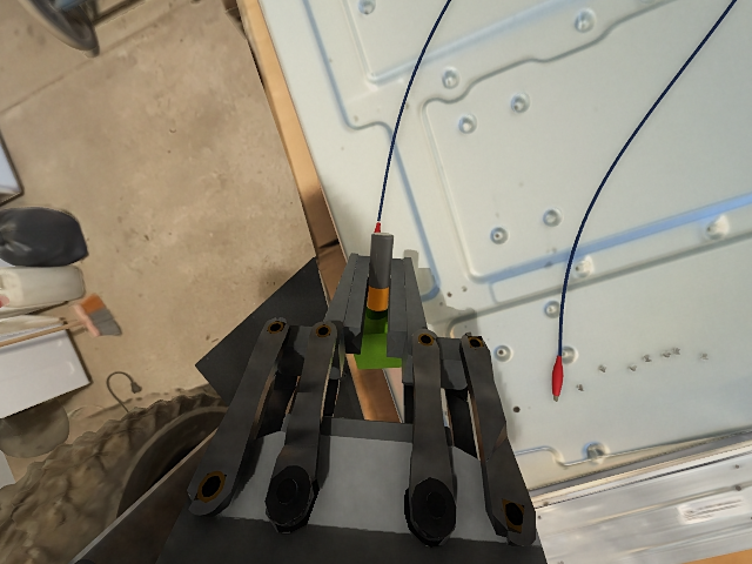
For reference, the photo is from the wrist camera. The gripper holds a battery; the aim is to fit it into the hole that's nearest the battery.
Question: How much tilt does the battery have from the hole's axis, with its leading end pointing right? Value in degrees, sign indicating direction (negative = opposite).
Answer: -14
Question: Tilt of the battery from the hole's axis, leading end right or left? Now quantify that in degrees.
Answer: 14° left
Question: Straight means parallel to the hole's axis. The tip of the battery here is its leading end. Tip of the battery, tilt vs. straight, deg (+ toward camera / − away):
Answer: 13°
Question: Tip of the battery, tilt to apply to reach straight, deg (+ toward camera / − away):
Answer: -13°
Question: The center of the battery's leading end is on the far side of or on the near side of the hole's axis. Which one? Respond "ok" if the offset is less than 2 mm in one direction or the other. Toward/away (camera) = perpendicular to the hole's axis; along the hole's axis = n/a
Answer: ok
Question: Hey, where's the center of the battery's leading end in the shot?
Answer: (377, 308)
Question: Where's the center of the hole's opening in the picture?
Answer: (377, 311)
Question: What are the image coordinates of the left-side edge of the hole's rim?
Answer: (365, 313)
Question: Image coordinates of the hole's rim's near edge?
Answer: (379, 319)
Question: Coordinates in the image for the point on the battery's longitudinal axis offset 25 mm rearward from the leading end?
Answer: (379, 273)
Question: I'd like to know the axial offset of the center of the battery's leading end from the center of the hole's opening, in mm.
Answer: 2.7
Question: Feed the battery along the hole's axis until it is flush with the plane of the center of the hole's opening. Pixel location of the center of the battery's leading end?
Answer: (377, 311)
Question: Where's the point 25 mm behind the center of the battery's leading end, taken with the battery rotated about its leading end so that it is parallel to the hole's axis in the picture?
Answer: (371, 278)
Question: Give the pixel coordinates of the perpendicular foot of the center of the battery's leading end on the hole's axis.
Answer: (376, 308)
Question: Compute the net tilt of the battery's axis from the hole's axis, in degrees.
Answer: 19
